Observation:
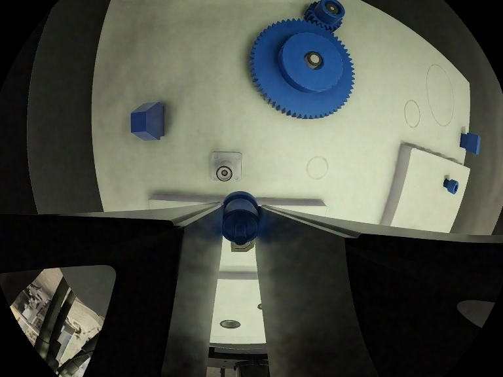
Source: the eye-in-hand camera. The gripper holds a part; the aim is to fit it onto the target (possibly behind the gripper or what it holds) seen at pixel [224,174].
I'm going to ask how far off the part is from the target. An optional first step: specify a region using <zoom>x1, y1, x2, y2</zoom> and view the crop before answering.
<zoom>190, 130, 330, 270</zoom>
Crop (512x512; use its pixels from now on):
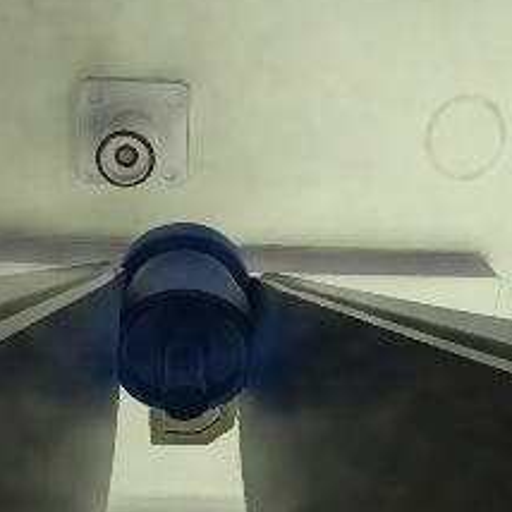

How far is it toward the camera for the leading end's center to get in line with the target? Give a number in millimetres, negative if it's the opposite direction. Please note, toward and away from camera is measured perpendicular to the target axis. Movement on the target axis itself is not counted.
6.0

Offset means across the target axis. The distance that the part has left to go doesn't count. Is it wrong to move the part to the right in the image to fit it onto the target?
Yes

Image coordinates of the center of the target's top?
(125, 160)

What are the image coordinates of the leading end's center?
(182, 282)

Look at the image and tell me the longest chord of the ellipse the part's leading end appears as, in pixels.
134

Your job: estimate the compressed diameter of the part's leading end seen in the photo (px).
118

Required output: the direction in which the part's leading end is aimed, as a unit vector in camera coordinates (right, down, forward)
[-0.06, -0.35, 0.94]

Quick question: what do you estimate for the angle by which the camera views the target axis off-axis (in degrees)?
16

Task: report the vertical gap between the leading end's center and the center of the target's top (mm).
24.2

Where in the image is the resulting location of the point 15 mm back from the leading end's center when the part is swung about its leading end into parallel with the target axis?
(183, 355)
